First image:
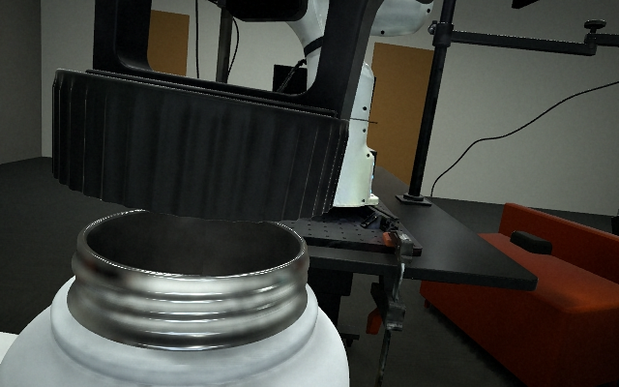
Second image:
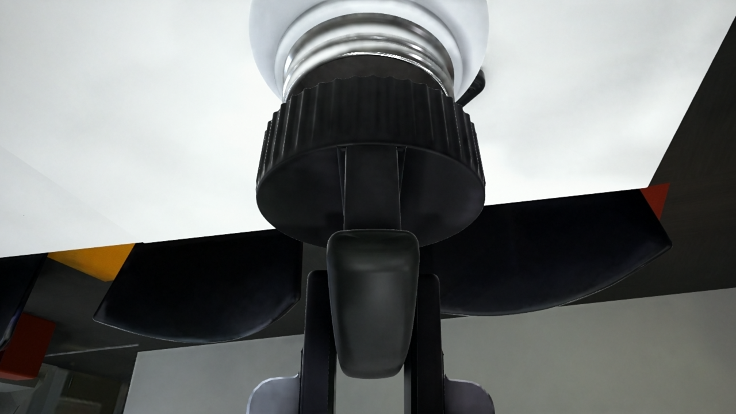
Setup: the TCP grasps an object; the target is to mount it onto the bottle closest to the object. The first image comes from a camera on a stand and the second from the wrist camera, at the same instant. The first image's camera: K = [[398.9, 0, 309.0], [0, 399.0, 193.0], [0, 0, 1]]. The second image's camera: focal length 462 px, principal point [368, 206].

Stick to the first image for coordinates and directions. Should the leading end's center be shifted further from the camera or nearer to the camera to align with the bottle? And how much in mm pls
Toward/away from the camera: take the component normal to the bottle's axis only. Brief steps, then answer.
The first image: leading end at [205, 182], bottle at [201, 233]
The second image: leading end at [370, 149], bottle at [367, 118]
Let g be the gap along the axis, d the offset away from the first image's camera, and s the offset to the right in the first image
s ≈ 0.1 mm
In the first image it looks 13.2 mm out along the axis: 0.95 g + 0.3 d = 13.2
In the second image it looks 1.0 mm across the axis (right is positive): 0.86 d + 0.51 s = 1.0
Solving: g = 13.5 mm, d = 1.1 mm
=> Nearer, 1.1 mm
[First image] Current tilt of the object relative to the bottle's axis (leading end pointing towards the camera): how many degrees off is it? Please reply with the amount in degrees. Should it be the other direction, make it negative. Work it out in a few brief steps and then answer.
If it were straight, the object would be seen about 79° from end-on
It's seen about 78° from end-on
Its tail end leans 79 - 78 = 1° nearer to the camera, so its leading end points further from the camera
=> -1
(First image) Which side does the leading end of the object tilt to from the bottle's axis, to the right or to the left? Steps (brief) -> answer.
Leading end at [205, 182]
30 mm back along its center line: [220, 65]
If it were straight, that would be at [215, 64]
The difference has a component of 5.1 px to the right
At about 4.17 px/mm, that's 5.1 / 4.17 = 1.2 mm
Its tail end leans asin(1.2 / 30) = 2° that way, so its leading end points to the left
=> Left
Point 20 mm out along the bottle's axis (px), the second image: [367, 166]
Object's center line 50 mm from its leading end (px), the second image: [370, 298]
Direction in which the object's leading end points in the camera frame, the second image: [0.00, -0.88, 0.47]
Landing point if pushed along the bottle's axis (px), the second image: [370, 117]
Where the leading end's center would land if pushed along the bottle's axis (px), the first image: [201, 231]
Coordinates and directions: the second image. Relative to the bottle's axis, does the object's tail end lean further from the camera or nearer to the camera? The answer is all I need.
Further
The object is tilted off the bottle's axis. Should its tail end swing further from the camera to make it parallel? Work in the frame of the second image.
No
